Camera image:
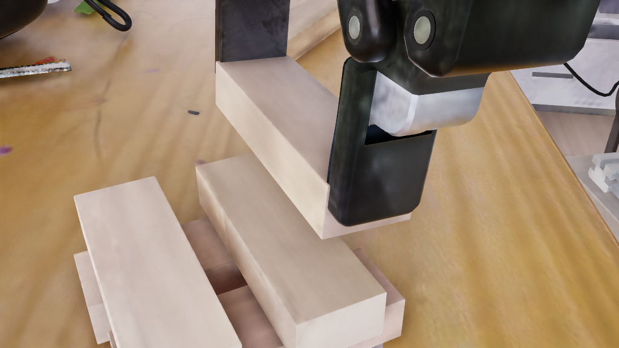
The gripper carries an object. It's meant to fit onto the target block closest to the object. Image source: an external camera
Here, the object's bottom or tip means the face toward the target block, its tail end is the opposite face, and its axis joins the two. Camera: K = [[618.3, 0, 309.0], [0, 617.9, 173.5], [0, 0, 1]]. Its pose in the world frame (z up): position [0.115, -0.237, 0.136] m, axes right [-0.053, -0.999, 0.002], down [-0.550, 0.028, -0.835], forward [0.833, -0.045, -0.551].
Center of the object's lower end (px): (299, 154)
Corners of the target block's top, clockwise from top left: (193, 165), (266, 147), (389, 292), (295, 327)
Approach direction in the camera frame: [0.00, 0.83, 0.55]
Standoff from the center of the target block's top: 15.4 mm
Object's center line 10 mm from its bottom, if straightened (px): (299, 123)
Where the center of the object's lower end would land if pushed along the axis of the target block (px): (300, 198)
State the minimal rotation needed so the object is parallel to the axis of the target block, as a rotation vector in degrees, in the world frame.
[-5, -2, 0]
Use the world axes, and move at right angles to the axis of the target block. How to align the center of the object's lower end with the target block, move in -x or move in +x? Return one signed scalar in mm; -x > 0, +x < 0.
10.2
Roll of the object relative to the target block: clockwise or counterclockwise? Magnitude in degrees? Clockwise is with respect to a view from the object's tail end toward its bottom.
0.5° clockwise
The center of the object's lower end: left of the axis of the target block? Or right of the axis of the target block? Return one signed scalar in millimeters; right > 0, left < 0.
6.5
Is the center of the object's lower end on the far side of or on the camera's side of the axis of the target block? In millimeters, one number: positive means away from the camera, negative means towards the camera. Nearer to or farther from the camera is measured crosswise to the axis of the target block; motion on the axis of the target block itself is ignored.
10.3
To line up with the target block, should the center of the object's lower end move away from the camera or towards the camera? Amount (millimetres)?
10.3 mm towards
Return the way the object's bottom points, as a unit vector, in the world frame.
[-0.04, 0.08, -1.00]
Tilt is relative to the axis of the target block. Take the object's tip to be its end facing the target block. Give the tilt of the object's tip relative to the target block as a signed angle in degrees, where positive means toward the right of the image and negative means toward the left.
-4.8°
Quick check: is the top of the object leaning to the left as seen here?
No.
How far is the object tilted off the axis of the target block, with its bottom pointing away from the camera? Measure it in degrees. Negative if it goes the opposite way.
-2.1
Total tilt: 5.3°
